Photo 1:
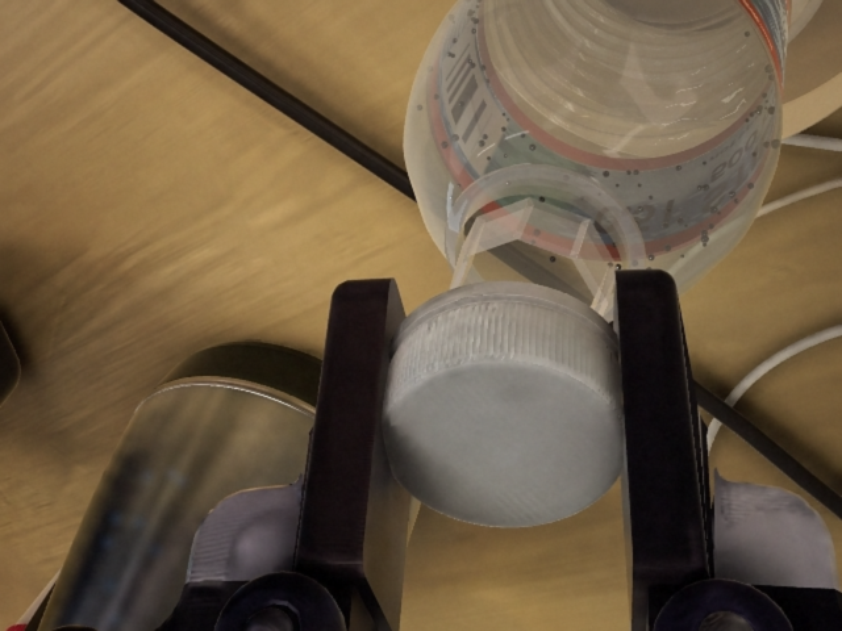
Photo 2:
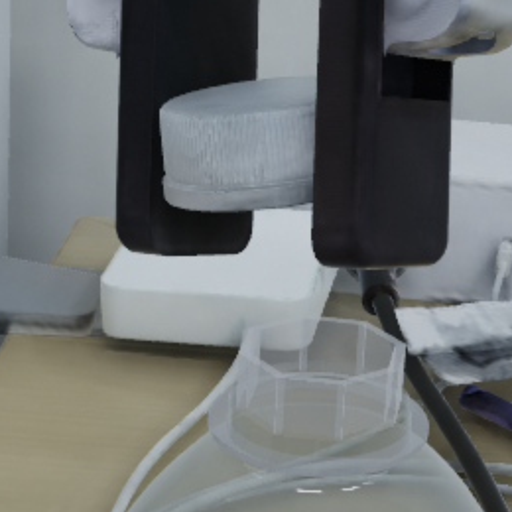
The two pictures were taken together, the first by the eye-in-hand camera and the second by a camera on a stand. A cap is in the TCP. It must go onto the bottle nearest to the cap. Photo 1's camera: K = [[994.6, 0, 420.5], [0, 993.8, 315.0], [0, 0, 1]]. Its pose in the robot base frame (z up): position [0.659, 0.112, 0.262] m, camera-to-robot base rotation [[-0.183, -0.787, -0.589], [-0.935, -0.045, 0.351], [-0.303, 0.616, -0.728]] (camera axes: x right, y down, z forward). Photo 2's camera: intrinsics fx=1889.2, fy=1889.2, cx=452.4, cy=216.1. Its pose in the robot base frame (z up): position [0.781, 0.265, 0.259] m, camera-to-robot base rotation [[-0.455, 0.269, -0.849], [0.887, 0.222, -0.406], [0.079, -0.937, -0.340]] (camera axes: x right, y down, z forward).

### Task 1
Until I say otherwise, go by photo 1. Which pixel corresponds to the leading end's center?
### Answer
[505, 376]
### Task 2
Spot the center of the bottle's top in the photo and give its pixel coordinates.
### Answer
[525, 299]
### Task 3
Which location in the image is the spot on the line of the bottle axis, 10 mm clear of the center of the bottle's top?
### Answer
[508, 344]
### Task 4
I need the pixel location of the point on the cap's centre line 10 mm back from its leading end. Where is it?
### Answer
[502, 437]
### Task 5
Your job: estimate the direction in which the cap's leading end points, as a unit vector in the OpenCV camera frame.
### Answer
[0.10, -0.63, 0.77]
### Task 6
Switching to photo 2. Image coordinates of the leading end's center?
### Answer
[275, 185]
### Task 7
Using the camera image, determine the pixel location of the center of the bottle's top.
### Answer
[323, 348]
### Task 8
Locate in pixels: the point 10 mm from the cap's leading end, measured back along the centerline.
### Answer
[266, 110]
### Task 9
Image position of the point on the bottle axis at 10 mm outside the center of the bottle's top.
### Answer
[327, 280]
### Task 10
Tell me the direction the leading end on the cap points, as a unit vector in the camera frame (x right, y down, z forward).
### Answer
[0.10, 0.97, 0.23]
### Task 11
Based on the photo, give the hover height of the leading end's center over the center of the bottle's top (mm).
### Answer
24.7
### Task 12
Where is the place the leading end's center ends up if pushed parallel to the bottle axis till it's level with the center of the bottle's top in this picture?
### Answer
[267, 358]
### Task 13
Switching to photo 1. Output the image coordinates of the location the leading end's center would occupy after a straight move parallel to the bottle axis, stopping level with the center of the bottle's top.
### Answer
[549, 256]
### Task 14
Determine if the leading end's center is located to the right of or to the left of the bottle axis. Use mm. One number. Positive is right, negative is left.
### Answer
1.0
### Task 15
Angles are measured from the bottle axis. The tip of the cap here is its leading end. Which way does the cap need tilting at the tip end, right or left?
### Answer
Right
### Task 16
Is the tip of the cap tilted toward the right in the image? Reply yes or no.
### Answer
no
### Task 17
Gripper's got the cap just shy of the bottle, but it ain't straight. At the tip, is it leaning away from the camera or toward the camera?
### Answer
Away
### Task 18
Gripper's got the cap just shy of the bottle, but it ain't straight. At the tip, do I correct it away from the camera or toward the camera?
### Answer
Toward
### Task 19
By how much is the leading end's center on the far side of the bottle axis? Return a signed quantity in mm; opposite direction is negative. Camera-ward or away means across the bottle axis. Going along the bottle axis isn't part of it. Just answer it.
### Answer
-8.6
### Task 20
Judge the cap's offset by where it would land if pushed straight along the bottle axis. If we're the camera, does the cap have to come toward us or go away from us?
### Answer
away from us
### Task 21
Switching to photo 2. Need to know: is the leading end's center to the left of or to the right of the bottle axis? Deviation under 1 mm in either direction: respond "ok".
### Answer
left
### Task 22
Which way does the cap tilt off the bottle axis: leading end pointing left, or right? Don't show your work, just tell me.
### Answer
right
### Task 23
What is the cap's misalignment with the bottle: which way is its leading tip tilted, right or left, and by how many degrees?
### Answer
Right, 9.6 degrees
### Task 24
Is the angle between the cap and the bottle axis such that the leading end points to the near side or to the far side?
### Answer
near side
